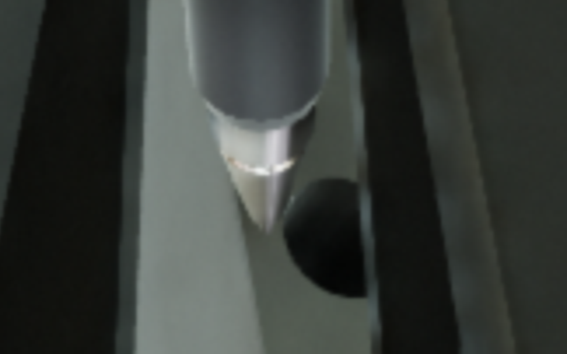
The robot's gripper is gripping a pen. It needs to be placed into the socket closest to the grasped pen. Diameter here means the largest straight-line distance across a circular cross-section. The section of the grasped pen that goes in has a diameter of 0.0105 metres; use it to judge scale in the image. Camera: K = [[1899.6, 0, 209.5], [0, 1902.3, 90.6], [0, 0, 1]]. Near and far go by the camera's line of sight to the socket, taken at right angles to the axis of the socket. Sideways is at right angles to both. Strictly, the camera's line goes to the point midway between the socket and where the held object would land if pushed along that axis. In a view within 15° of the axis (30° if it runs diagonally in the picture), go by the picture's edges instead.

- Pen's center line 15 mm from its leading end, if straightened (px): [330, 150]
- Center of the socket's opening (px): [344, 236]
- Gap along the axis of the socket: 1.4 mm
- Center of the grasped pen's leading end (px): [267, 230]
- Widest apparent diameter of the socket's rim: 134 px
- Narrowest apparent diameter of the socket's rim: 109 px
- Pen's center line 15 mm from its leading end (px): [262, 135]
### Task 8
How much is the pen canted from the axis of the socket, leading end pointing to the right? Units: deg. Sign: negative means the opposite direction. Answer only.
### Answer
19
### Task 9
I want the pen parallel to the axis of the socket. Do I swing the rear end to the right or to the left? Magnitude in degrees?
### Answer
Right, 19°
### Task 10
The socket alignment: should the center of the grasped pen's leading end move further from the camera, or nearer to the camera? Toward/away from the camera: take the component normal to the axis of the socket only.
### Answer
Further
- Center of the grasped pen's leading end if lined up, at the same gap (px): [351, 230]
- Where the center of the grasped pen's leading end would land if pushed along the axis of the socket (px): [261, 237]
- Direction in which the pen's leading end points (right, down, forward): [0.05, 0.56, 0.82]
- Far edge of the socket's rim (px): [379, 195]
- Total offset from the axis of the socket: 8.0 mm
